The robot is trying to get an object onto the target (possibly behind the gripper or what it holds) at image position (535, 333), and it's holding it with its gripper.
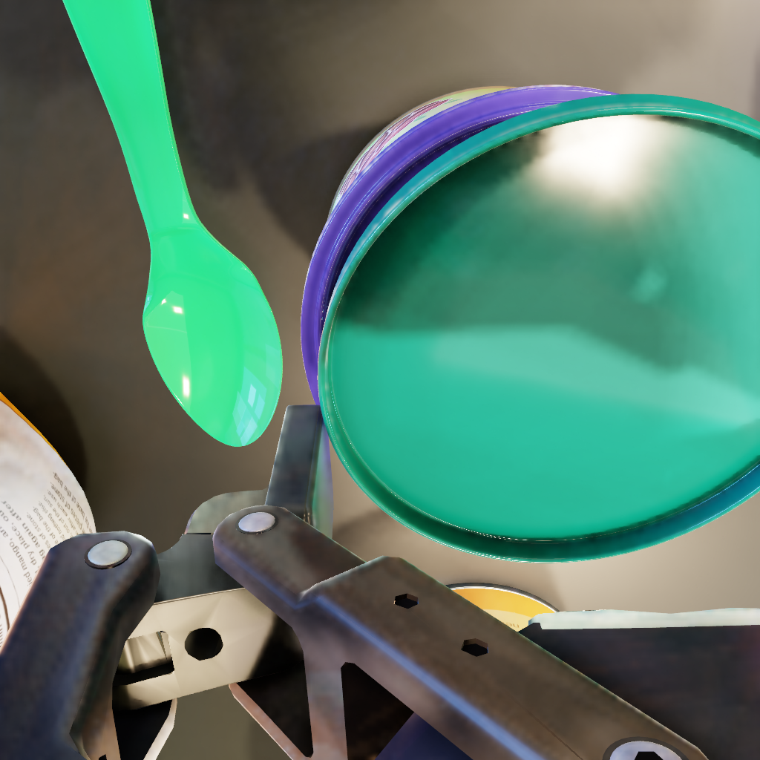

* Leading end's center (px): [581, 351]
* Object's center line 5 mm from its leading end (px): [587, 368]
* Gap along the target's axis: 0.0170 m
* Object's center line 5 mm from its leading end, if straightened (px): [589, 363]
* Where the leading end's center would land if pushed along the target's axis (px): [557, 314]
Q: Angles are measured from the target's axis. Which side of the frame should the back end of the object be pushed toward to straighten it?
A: Right
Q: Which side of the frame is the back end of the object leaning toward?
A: Left
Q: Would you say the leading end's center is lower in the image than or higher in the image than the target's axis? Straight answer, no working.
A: Higher
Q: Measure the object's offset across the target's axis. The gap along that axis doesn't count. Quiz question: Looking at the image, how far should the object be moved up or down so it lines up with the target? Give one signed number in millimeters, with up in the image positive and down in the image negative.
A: -3.7 mm
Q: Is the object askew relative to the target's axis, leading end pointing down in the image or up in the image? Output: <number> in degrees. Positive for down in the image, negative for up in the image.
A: -10
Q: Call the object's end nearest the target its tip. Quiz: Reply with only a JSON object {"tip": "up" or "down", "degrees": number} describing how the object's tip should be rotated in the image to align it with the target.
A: {"tip": "down", "degrees": 10}
